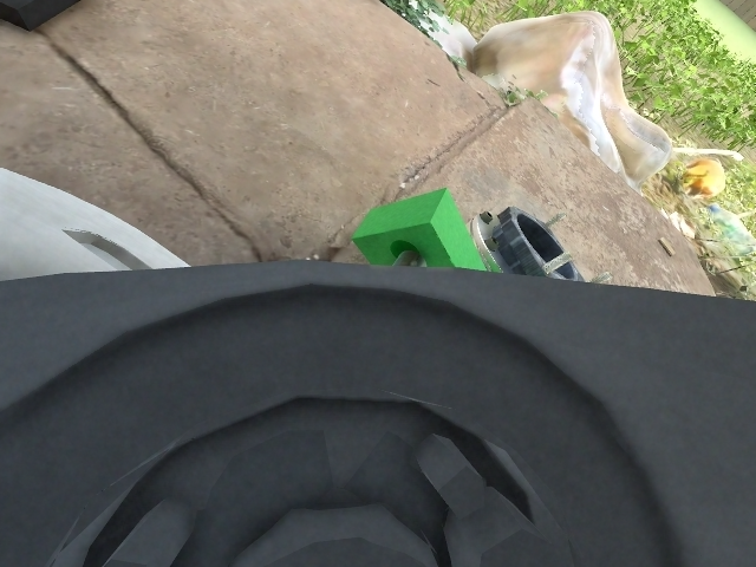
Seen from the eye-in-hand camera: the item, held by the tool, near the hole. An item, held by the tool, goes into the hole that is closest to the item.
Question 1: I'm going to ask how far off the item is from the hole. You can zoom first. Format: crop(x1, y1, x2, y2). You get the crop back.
crop(360, 190, 480, 310)
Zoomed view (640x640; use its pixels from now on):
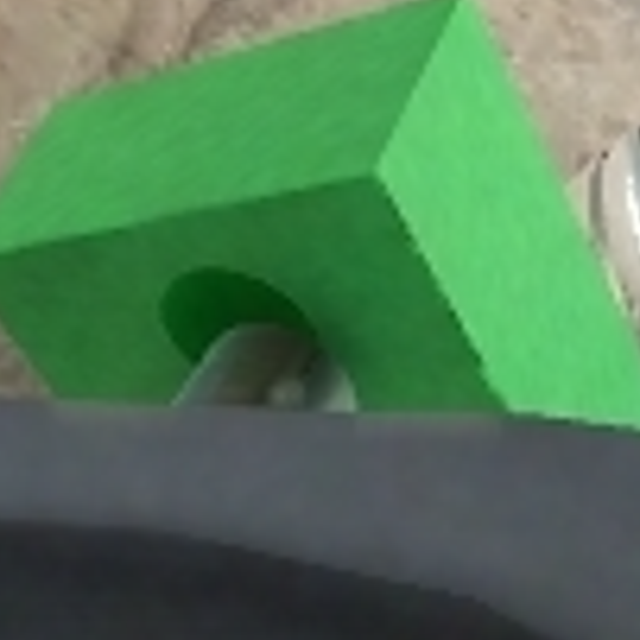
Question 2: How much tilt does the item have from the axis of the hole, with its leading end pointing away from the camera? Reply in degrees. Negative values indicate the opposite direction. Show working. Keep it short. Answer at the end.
If it were straight, the item would be seen about 53° from end-on
It's seen about 45° from end-on
Its back end leans 53 - 45 = 8° toward the camera, so its leading end points away from the camera
So: 8
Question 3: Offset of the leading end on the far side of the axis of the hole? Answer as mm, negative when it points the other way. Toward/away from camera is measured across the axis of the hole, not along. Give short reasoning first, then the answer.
Leading end at (281, 388), hole at (239, 333)
Gap along the axis ≈ 3.0 mm
Pushed straight in, it lands at (289, 372)
Its miss has a component of 12.6 px away from the camera
Scale that way ≈ 4.68 px/mm
Offset = 12.6 / 4.68 = 2.7 mm
So: 2.7
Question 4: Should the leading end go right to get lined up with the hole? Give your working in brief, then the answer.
Leading end at (281, 388), hole at (239, 333)
Gap along the axis ≈ 3.0 mm
Pushed straight in, it lands at (289, 372)
Its miss has a component of 62.2 px right
Scale that way ≈ 7.51 px/mm
Offset = 62.2 / 7.51 = 8.3 mm
So: No
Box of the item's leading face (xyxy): [207, 322, 358, 451]
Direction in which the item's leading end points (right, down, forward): [0.44, -0.65, 0.62]
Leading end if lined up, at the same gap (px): (231, 349)
